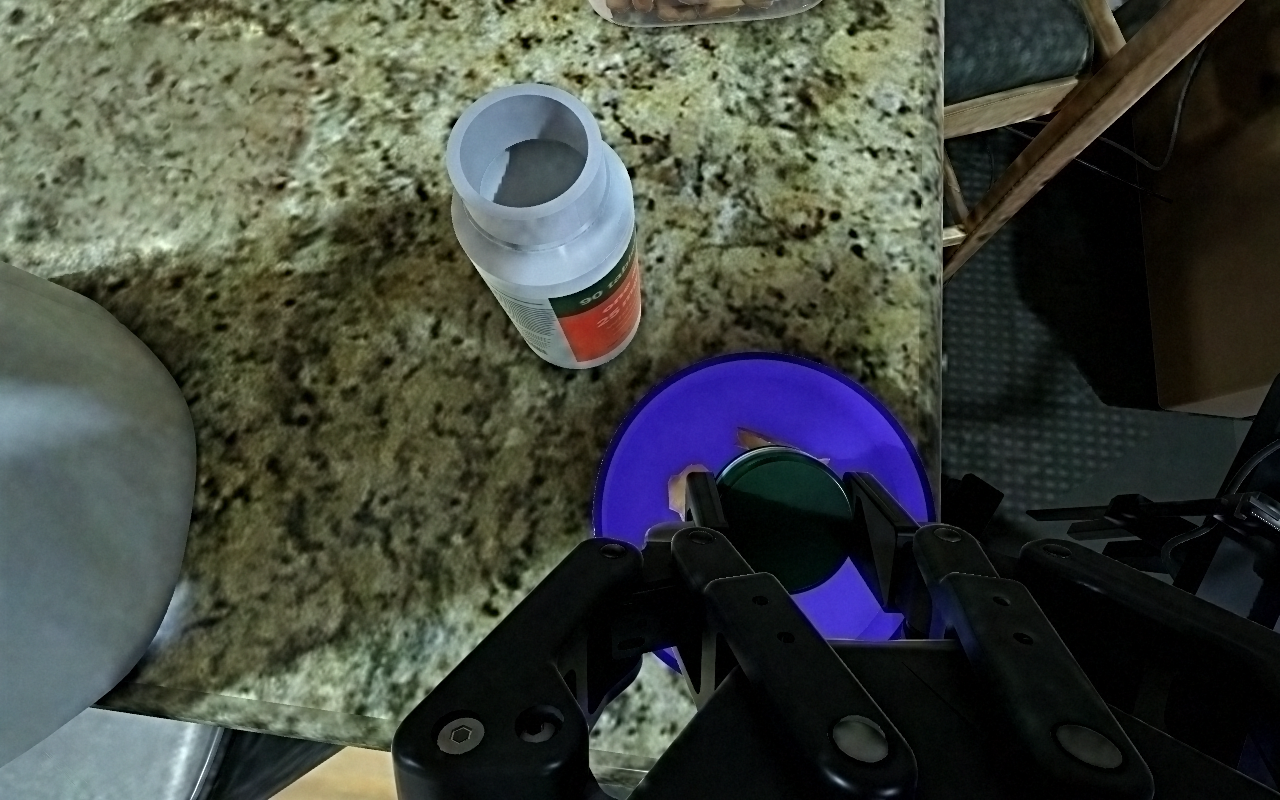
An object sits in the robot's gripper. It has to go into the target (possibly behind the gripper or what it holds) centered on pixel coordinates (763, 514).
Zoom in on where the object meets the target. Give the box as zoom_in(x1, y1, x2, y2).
zoom_in(440, 260, 980, 800)
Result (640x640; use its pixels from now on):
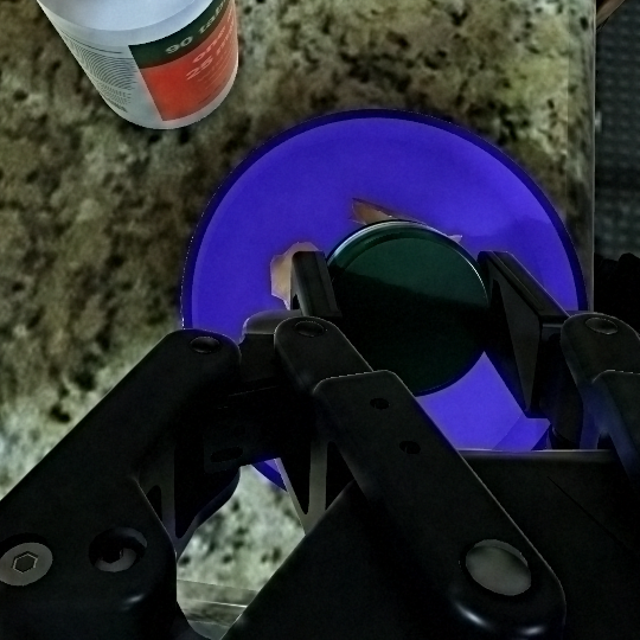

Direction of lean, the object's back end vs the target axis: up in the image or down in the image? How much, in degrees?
17° down

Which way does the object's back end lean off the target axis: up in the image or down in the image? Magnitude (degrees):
17° down
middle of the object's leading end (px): (394, 299)
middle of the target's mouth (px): (382, 301)
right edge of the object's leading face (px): (475, 298)
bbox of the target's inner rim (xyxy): [192, 118, 579, 509]
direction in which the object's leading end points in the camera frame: [0.02, -0.07, 1.00]
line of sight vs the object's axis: 19°
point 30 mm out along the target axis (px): (405, 296)
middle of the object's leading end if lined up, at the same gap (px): (402, 297)
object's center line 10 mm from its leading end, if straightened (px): (403, 297)
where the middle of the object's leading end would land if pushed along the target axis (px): (376, 302)
